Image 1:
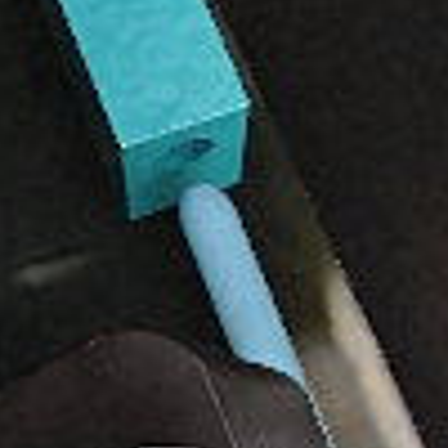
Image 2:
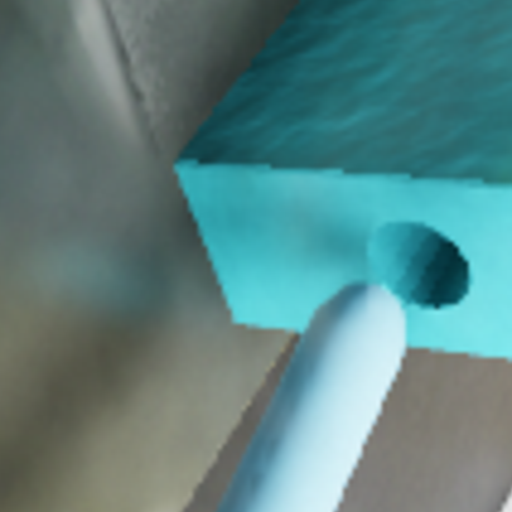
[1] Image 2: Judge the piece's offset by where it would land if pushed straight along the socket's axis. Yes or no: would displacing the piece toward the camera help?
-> Yes
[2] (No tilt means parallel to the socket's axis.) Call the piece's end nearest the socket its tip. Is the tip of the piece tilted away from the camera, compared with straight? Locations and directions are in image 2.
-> Yes
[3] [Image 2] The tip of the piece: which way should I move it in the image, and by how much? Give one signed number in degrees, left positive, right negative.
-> -5°
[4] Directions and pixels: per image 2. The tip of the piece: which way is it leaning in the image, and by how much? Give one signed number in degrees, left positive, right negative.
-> 5°
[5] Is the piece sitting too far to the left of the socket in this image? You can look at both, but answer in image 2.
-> Yes
